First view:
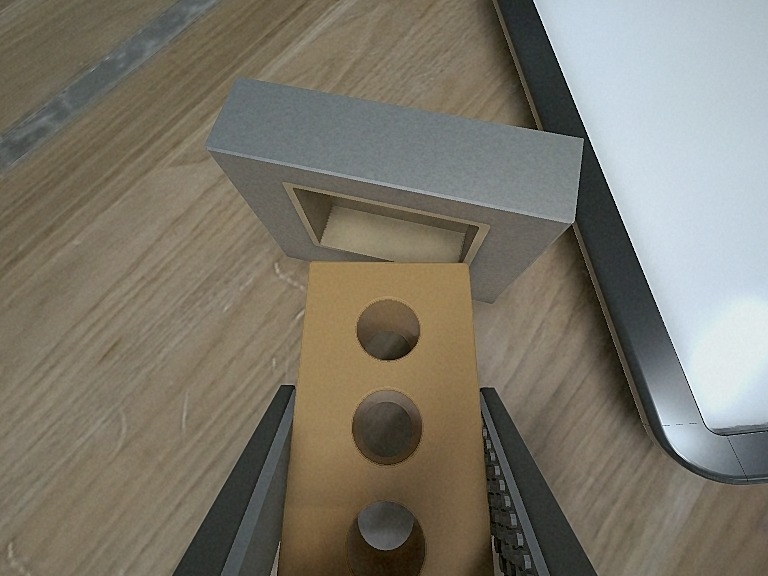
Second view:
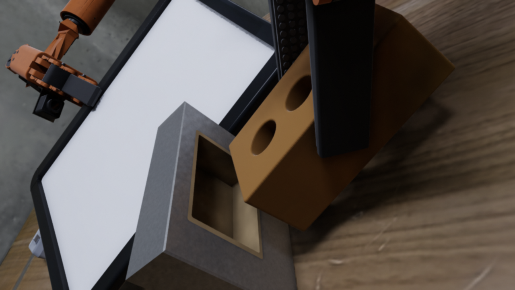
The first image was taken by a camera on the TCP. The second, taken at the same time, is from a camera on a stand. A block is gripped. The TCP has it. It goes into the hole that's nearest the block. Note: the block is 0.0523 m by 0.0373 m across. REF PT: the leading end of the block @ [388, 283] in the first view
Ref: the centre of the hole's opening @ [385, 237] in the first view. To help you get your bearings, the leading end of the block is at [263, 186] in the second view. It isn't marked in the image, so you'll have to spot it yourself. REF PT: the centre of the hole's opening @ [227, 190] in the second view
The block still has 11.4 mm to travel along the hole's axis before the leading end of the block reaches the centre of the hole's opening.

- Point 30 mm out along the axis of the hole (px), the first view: [362, 319]
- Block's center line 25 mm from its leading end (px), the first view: [387, 349]
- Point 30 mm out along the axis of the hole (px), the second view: [269, 157]
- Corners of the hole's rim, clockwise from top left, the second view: [198, 134], [254, 171], [259, 253], [191, 216]
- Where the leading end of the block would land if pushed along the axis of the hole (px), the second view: [248, 198]
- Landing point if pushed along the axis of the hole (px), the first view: [395, 256]
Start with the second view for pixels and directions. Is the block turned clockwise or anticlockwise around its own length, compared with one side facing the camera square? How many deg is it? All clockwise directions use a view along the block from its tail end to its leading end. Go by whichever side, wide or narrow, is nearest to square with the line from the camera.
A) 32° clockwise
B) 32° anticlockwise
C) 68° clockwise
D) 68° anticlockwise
B
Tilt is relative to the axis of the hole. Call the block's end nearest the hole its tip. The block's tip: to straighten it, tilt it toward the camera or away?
Away, by 8°.
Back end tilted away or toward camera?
away
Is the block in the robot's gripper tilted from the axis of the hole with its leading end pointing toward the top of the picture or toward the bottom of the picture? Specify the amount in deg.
12° down
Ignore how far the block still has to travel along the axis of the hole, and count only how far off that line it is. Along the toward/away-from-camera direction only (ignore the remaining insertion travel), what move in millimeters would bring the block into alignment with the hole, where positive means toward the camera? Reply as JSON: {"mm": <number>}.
{"mm": 11.8}
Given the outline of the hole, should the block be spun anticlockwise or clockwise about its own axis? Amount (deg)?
1° anticlockwise
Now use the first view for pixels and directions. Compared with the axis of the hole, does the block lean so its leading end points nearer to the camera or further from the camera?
Further
